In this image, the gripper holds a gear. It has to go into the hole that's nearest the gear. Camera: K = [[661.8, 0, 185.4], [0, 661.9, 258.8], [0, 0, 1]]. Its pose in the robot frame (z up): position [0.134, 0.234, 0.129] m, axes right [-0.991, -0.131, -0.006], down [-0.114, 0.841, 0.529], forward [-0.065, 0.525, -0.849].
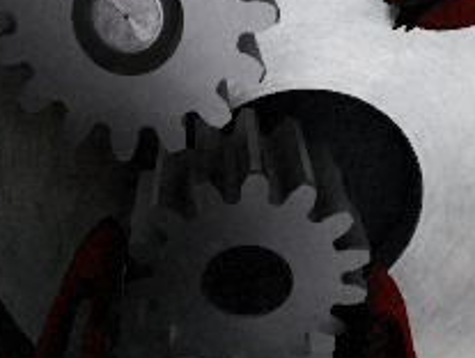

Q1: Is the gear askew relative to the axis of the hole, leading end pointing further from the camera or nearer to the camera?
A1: nearer

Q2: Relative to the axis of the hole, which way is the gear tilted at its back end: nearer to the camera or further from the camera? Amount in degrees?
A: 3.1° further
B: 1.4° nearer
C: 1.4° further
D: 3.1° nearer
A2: A

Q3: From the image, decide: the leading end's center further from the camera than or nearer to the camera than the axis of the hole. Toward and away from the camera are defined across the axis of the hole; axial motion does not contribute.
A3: nearer

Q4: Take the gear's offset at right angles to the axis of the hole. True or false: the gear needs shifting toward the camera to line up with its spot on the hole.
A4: False

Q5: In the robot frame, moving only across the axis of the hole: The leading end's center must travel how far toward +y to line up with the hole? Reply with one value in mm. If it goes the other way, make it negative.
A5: +1

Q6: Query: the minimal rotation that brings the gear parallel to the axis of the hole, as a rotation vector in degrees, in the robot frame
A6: [4, -1, 0]

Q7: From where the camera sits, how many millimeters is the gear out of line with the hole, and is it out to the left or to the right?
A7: 11 mm, to the left

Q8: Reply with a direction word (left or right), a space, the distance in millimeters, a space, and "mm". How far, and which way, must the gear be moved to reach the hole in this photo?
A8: right 11 mm

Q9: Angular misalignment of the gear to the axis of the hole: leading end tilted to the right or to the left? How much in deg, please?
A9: 2.1° right

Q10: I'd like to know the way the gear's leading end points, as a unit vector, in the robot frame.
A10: [-0.01, -0.06, -1.00]

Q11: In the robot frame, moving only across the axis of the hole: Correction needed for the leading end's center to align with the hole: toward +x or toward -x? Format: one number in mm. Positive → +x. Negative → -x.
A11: -12

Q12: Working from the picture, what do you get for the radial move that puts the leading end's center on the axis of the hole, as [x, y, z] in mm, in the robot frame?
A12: [-12.0, 1.0, 0.0]

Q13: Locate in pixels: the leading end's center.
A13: (240, 206)

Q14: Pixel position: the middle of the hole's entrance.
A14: (296, 211)

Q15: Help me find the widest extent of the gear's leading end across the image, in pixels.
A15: 211

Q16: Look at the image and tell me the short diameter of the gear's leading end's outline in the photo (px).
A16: 181

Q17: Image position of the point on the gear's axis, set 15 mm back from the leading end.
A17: (243, 248)

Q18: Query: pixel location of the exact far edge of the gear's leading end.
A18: (260, 287)

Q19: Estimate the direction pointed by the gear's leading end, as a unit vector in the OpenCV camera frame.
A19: [0.03, -0.58, 0.81]

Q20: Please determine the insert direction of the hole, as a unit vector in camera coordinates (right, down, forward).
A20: [0.01, -0.53, 0.85]

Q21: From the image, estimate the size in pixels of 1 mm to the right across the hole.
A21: 4.9

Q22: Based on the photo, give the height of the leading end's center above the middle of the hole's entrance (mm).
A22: 3

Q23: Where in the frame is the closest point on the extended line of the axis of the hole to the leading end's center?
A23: (298, 218)

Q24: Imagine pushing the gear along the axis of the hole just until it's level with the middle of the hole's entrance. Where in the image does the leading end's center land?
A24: (239, 199)

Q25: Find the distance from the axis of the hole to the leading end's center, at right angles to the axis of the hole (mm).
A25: 12
